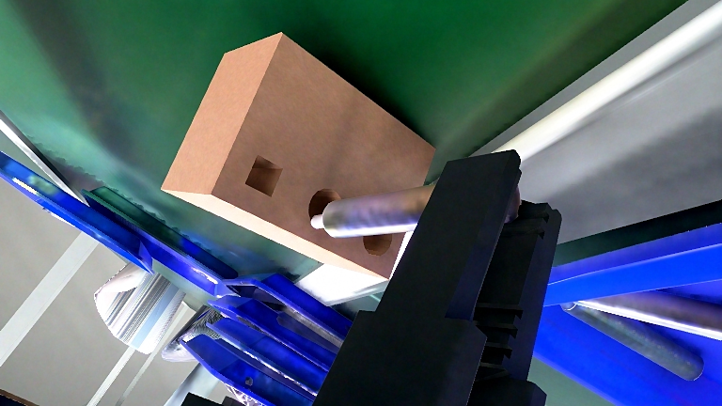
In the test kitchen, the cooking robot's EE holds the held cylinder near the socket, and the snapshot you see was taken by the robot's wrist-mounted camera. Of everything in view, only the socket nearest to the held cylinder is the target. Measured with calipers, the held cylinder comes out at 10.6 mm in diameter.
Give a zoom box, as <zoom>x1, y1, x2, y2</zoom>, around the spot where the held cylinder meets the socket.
<zoom>210, 130, 410, 330</zoom>
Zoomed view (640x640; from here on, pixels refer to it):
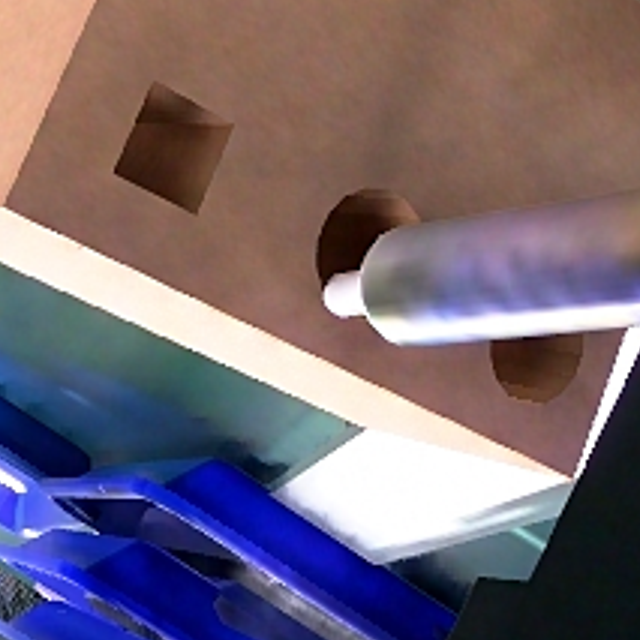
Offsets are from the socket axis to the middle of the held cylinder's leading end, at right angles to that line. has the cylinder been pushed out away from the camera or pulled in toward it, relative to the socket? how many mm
pulled in toward the camera, 5.2 mm
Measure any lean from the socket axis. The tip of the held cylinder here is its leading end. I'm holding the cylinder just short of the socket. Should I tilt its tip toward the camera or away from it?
Away from the camera.
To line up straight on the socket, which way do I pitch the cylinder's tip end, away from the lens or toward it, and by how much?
Away from the lens, 4°
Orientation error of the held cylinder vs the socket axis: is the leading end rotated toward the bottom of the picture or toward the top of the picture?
Down
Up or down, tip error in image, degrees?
Down 10°
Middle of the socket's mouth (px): (372, 254)
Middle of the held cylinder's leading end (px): (334, 296)
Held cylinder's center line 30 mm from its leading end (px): (569, 266)
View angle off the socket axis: 35°
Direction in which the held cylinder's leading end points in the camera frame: [-0.69, 0.11, 0.71]
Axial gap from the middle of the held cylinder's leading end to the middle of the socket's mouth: 2.2 mm
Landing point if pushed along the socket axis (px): (321, 294)
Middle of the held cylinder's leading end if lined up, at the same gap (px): (385, 256)
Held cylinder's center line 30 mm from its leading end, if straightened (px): (544, 329)
